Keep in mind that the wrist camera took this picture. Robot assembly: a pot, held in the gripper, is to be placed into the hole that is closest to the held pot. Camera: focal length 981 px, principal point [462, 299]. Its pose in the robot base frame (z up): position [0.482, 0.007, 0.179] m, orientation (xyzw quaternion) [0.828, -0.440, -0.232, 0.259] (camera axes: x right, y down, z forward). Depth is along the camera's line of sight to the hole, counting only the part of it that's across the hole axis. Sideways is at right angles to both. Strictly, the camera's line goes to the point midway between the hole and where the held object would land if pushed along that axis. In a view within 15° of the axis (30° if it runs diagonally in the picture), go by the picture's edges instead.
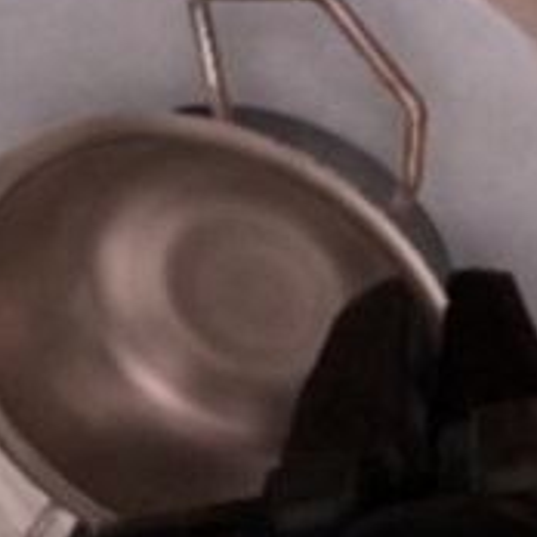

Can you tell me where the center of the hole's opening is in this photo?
[266, 277]
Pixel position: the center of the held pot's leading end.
[257, 293]
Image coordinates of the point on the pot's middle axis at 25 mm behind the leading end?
[208, 364]
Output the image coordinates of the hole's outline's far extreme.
[210, 389]
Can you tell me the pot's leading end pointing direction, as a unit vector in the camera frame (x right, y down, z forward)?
[0.17, -0.50, 0.85]
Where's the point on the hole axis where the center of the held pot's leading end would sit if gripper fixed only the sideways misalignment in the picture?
[257, 296]
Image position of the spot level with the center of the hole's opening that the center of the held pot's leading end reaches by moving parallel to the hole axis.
[267, 275]
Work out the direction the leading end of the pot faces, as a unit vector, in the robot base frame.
[-0.13, -0.09, -0.99]
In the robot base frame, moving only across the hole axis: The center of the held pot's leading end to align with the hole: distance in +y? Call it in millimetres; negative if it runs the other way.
-0.1
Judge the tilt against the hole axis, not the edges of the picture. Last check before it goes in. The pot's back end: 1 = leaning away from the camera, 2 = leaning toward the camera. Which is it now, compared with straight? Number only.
2
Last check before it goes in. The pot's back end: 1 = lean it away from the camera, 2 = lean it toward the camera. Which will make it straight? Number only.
1
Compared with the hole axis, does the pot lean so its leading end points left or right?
right
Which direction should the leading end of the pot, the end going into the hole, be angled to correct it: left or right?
left
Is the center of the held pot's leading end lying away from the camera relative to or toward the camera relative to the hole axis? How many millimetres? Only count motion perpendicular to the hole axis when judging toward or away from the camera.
toward, 0.7 mm
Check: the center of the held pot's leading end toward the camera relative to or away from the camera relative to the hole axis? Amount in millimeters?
toward, 0.7 mm
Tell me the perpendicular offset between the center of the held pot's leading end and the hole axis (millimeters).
0.7 mm
